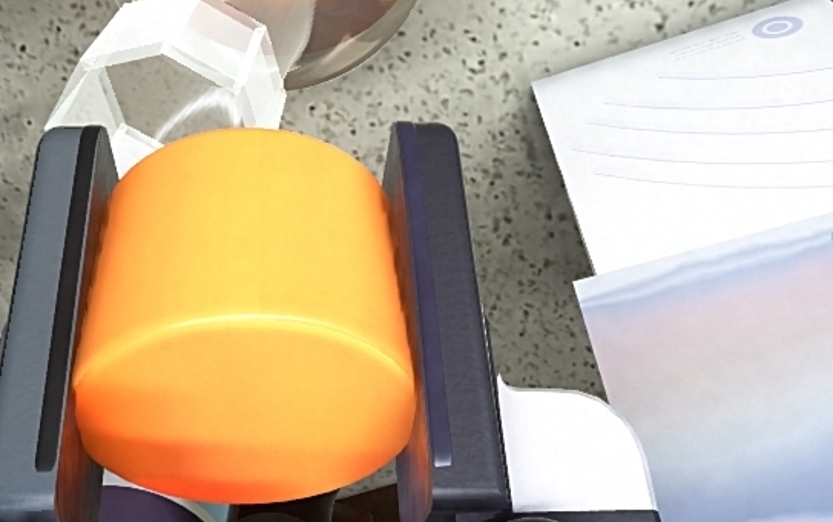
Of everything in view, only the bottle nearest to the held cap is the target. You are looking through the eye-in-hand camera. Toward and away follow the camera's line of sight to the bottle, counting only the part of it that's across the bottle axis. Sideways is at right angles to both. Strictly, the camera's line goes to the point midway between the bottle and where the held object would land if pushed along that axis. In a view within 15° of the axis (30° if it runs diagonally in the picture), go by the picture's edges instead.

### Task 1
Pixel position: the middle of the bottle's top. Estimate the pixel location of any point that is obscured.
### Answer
[156, 146]

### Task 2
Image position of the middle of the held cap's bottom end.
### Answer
[249, 227]

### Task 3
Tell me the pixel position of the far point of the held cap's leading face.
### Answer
[207, 309]

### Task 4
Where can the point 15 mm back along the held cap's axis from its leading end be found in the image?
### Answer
[247, 350]

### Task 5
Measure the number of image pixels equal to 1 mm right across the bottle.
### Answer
8.9

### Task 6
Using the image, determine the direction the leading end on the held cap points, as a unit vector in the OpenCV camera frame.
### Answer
[-0.04, -0.65, 0.76]

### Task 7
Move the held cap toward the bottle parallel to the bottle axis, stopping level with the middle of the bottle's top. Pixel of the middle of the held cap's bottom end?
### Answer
[259, 190]

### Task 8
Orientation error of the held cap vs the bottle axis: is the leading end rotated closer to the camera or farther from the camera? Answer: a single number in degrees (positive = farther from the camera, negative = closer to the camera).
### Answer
-14

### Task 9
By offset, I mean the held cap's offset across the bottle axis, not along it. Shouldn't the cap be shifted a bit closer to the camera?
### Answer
Yes

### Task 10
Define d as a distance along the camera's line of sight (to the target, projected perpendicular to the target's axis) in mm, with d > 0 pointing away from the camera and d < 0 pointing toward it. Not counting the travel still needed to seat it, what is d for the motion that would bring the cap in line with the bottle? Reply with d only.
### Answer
-0.9

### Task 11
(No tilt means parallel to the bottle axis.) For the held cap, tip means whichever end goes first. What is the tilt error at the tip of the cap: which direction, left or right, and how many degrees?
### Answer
Left, 12°

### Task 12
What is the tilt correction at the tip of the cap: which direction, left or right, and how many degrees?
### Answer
Right, 12°
